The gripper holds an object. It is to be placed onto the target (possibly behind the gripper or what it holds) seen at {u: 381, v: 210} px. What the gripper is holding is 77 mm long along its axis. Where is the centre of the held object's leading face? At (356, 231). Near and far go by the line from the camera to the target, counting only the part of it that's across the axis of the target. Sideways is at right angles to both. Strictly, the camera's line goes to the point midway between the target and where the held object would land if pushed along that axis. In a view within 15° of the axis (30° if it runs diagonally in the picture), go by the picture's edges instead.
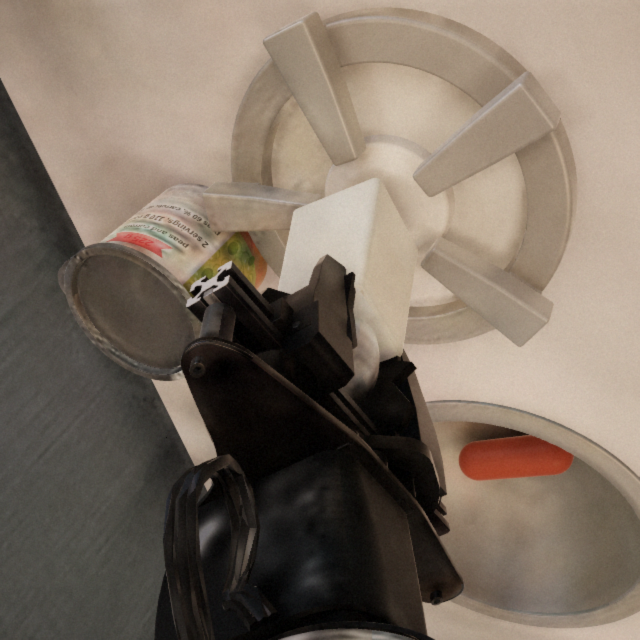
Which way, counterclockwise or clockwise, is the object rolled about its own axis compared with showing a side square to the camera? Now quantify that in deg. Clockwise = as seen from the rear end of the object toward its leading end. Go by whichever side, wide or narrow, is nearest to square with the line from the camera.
Counterclockwise, 35°

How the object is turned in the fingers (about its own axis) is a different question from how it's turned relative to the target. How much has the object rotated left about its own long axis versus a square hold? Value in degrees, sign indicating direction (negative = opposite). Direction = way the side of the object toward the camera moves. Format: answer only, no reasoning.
-5

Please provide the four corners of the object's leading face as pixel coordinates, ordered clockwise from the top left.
(290, 210), (379, 174), (420, 253), (335, 282)

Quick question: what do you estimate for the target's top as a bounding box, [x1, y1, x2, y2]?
[336, 165, 427, 252]

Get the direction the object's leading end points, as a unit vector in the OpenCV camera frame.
[0.14, -0.65, 0.75]

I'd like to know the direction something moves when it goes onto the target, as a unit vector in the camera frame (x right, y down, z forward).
[0.40, -0.57, 0.72]

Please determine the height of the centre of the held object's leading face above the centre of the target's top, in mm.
18.7 mm

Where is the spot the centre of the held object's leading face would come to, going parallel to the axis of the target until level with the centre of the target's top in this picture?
(374, 207)
